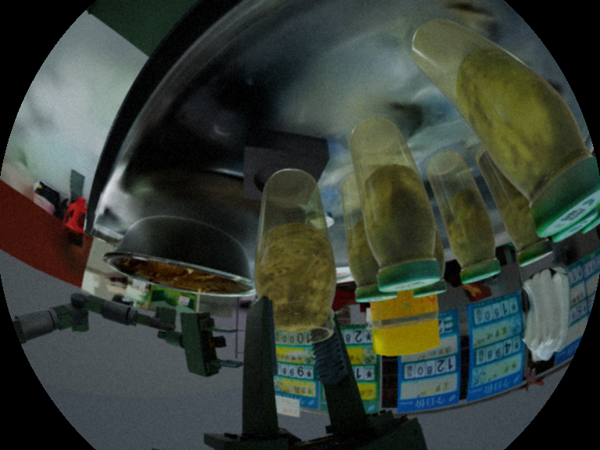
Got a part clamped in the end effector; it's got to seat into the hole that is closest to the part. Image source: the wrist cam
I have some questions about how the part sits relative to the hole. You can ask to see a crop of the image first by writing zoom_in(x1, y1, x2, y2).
zoom_in(120, 120, 400, 400)
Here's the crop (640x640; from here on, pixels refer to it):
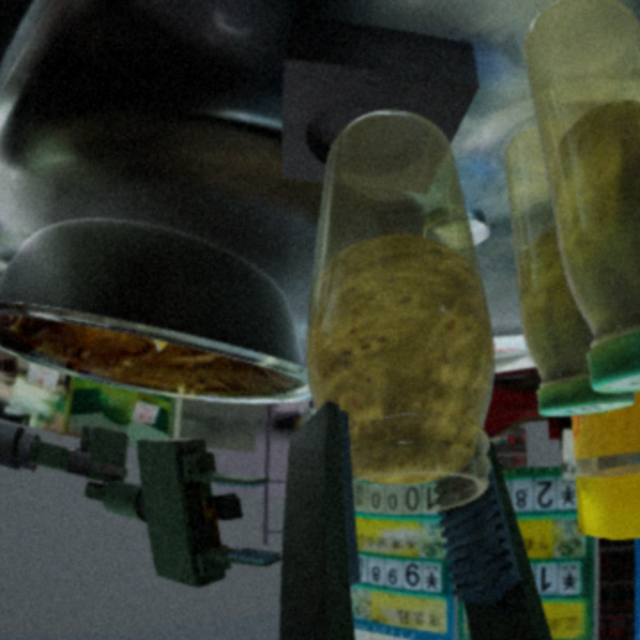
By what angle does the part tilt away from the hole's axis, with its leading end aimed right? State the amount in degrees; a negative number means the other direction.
-1.5
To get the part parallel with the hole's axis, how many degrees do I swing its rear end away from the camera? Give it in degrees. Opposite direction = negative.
20.2
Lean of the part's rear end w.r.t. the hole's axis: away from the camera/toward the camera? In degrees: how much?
Toward, 20.2°
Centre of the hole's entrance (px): (366, 141)
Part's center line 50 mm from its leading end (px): (393, 227)
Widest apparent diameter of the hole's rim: 122 px
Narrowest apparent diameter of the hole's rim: 76 px
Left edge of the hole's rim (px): (305, 139)
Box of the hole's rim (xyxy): [305, 99, 427, 175]
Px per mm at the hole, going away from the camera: 1.2
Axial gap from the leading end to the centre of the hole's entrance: 13 mm
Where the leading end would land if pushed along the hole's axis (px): (390, 140)
